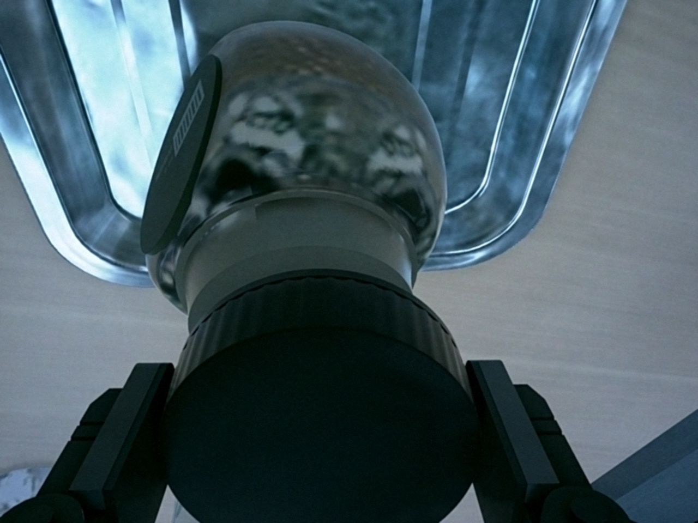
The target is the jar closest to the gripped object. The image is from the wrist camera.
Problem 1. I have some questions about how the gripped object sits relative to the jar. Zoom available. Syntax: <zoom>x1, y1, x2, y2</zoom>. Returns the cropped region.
<zoom>100, 103, 520, 523</zoom>
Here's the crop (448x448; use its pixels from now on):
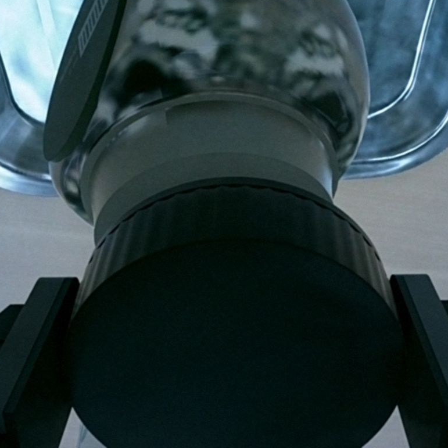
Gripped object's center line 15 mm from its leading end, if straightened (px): (243, 375)
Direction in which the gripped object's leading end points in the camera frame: [-0.03, -0.48, 0.88]
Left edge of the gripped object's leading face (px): (85, 316)
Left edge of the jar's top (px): (94, 249)
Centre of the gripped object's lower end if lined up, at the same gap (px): (224, 309)
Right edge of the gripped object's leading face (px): (387, 299)
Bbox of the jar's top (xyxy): [93, 152, 336, 301]
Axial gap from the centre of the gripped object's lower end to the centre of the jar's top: 19 mm
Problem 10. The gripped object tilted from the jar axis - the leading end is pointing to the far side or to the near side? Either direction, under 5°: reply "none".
Far side
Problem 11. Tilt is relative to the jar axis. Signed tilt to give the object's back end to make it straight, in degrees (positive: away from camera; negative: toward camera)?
+19°
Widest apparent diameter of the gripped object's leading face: 305 px
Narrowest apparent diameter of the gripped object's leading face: 235 px
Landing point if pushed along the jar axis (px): (228, 235)
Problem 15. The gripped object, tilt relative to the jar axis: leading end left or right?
Right
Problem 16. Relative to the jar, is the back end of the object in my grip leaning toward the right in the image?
No
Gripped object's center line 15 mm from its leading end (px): (235, 361)
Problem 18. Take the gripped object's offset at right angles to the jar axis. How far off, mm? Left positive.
-3 mm
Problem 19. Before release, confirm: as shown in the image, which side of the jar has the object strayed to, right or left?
Right
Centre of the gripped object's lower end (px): (236, 307)
